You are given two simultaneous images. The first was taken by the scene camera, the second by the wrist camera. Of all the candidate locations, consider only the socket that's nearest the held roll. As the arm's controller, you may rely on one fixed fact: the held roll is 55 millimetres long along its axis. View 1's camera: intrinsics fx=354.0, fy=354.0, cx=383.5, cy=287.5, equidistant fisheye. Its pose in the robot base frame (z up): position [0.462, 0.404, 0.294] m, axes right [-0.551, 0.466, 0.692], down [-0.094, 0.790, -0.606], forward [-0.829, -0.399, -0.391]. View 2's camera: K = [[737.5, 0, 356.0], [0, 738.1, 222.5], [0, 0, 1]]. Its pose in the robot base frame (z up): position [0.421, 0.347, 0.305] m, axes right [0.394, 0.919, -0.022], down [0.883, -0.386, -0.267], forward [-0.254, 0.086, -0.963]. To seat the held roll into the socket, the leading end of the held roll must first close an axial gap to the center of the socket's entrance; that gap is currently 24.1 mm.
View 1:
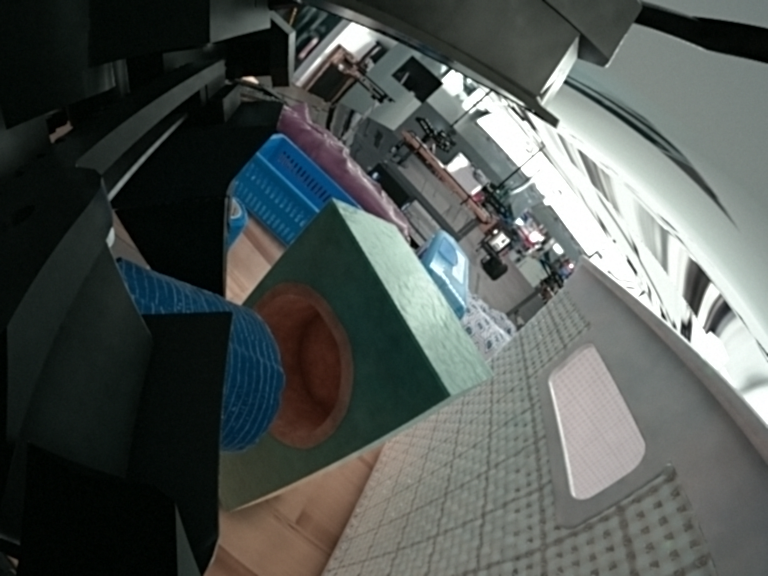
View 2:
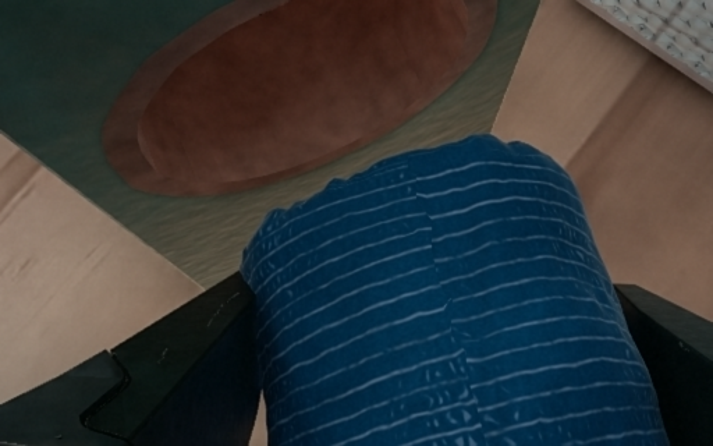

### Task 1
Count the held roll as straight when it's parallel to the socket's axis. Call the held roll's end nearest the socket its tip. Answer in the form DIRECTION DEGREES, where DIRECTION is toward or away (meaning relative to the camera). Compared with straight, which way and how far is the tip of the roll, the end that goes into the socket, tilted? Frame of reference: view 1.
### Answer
away 4
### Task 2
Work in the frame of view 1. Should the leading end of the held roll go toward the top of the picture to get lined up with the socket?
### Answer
yes
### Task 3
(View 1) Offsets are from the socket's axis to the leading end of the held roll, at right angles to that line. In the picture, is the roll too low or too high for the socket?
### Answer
It's too low in the picture.
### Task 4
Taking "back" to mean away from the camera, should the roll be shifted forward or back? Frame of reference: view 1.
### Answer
back
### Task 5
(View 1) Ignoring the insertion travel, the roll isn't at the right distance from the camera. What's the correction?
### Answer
Move it farther from the camera.
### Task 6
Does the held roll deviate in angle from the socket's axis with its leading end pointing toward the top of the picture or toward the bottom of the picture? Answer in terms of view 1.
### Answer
down
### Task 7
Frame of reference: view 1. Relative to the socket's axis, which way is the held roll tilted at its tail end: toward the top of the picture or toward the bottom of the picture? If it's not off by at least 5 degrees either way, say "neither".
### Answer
up
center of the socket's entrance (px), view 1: [286, 365]
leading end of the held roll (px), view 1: [239, 382]
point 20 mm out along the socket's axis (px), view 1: [244, 368]
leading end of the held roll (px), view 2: [401, 218]
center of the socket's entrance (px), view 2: [309, 95]
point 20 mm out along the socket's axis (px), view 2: [360, 207]
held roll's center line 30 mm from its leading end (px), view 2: [453, 419]
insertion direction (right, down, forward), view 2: [-0.39, -0.88, 0.25]
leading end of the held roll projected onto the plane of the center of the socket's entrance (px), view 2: [339, 83]
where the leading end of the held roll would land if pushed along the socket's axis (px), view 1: [291, 377]
